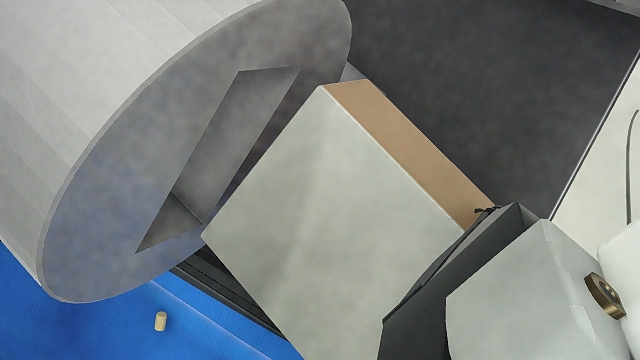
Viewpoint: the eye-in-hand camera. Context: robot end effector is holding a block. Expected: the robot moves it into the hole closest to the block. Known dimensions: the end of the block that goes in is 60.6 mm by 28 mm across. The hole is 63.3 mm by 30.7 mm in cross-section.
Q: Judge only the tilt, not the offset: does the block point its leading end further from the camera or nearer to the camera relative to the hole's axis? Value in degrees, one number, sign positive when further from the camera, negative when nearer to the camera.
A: -2
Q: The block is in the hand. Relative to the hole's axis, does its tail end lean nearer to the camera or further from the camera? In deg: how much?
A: 2 degrees further
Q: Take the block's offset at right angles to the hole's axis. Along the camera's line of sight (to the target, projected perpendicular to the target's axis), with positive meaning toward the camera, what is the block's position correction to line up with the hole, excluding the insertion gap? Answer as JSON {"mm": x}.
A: {"mm": 8}
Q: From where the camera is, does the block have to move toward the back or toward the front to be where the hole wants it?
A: front
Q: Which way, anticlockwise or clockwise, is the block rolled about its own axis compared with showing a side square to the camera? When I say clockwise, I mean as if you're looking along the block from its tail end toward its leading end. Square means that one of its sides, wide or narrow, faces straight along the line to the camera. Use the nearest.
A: anticlockwise
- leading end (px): (281, 157)
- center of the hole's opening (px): (218, 160)
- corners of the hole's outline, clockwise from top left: (238, 71), (303, 65), (203, 224), (134, 254)
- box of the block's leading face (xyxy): [199, 77, 367, 235]
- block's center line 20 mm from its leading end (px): (328, 209)
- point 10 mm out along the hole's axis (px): (243, 184)
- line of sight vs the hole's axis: 69 degrees
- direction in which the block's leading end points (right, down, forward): [-0.66, -0.73, 0.20]
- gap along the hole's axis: 10 mm
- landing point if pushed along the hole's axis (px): (256, 134)
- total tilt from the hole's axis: 5 degrees
